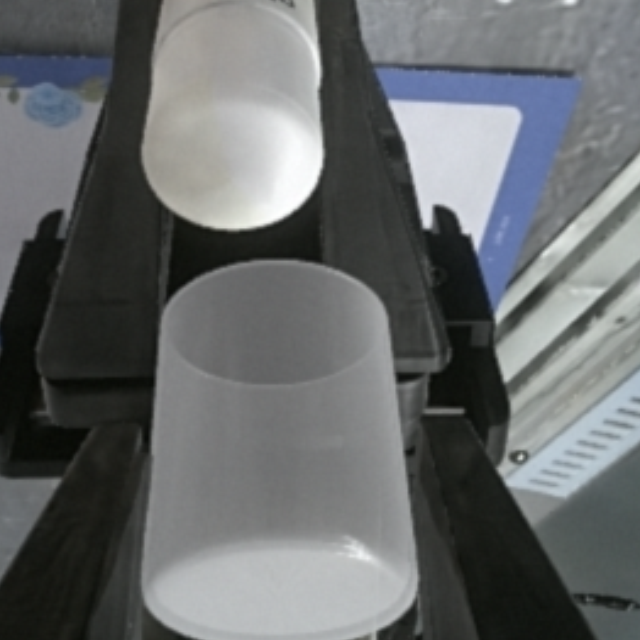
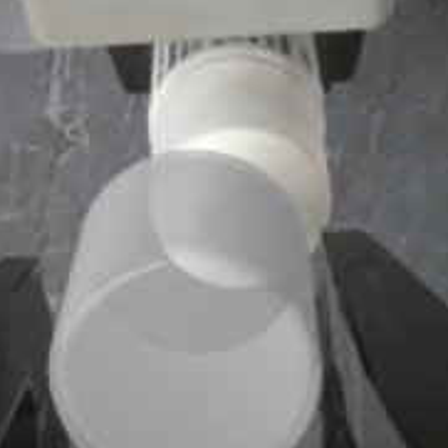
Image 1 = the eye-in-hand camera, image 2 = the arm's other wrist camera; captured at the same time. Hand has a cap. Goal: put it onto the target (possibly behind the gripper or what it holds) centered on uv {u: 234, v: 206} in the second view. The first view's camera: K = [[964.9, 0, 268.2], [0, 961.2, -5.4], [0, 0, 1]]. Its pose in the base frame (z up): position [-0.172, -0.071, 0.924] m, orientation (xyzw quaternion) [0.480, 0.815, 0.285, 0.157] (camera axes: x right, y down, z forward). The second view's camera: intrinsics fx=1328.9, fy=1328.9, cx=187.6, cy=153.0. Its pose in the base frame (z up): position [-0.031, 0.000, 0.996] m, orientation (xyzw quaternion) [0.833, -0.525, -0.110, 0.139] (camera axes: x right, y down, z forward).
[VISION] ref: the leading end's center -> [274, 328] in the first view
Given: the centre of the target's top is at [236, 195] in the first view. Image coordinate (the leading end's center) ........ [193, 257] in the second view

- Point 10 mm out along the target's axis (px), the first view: [236, 260]
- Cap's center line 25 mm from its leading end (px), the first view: [279, 568]
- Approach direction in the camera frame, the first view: [-0.02, -0.62, 0.79]
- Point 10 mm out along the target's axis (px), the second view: [234, 239]
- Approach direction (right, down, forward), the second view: [0.04, -0.35, 0.94]
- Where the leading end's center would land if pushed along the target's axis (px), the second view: [198, 196]
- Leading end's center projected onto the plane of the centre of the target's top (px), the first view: [271, 203]

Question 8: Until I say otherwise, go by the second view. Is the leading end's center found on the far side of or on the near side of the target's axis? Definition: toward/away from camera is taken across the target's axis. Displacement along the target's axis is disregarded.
Near side

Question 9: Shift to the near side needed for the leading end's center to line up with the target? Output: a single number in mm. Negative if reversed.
-1.2
